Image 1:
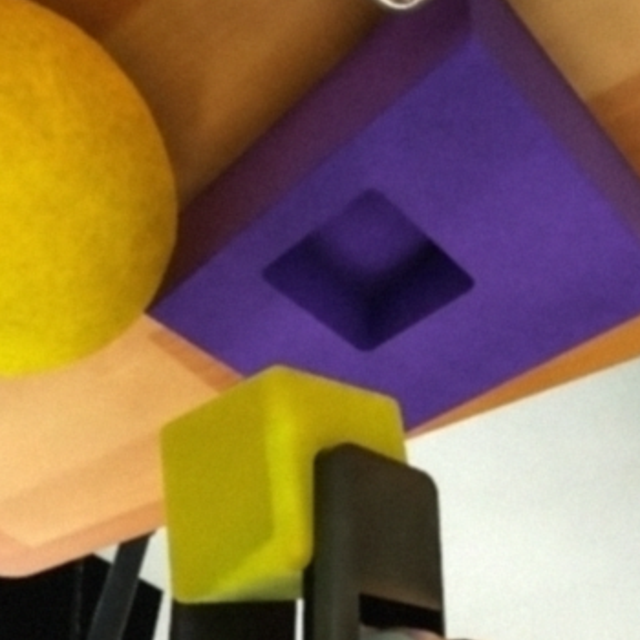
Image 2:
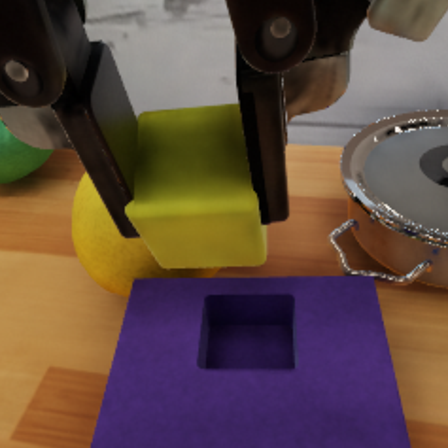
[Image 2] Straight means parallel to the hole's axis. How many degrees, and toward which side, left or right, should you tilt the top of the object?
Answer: 6 degrees, right
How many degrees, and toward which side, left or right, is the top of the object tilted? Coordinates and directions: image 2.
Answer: 6 degrees, left
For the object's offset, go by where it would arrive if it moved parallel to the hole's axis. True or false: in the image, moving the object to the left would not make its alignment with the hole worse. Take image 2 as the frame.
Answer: False
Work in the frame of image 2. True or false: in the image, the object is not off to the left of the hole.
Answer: False
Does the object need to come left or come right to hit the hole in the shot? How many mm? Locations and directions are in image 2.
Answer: Right, 7 mm
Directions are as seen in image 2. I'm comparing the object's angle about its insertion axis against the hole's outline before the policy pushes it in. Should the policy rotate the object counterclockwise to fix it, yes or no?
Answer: Yes.
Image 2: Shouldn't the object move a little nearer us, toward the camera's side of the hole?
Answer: Yes
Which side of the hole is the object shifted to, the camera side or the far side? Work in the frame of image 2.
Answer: The far side, 12 mm.
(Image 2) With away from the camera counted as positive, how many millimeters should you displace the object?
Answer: -12 mm
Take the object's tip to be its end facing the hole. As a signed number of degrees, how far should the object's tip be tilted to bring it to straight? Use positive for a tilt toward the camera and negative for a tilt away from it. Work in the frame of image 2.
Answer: +20°
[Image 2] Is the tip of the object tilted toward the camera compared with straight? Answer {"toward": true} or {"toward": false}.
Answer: {"toward": false}
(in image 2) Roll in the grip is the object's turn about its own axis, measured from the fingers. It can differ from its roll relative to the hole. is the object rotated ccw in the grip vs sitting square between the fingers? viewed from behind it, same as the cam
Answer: no
